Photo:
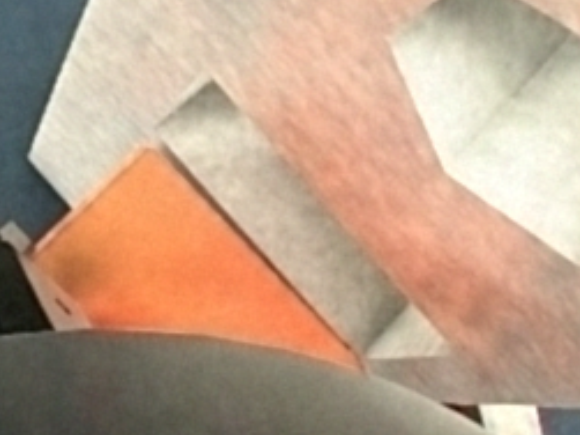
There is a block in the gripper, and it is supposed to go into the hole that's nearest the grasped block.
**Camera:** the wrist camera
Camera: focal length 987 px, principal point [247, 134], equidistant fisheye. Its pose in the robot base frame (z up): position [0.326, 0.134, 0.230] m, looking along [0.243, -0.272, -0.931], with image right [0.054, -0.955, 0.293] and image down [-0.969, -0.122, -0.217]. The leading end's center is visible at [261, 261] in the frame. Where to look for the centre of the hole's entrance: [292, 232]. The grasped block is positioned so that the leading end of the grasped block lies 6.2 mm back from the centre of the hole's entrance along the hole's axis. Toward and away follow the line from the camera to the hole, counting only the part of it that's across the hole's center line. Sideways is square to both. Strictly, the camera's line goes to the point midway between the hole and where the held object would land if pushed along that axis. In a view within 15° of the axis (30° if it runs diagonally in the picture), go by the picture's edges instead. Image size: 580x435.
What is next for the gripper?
Swing the block's rear end 14° to the near side, pivoting on its leading end. Roll it 3° counterclockwise, as seen from its rear end. Shift the block 5 mm to the near side. Then push it straight in.

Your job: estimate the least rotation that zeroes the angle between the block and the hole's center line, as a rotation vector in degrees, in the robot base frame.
[10, 10, -2]

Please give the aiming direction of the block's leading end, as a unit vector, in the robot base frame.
[0.73, -0.63, 0.24]

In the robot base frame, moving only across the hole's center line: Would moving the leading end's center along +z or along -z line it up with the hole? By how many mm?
+z, 5 mm

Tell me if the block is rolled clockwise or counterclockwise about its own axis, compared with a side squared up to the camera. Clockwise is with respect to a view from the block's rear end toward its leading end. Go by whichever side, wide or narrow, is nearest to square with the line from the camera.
Clockwise

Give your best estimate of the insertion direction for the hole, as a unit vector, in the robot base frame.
[0.73, -0.68, 0.00]
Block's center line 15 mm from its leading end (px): [200, 320]
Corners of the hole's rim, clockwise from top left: [204, 68], [458, 355], [359, 359], [152, 128]
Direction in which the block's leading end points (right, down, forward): [0.72, -0.69, 0.12]
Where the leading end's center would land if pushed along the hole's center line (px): [285, 237]
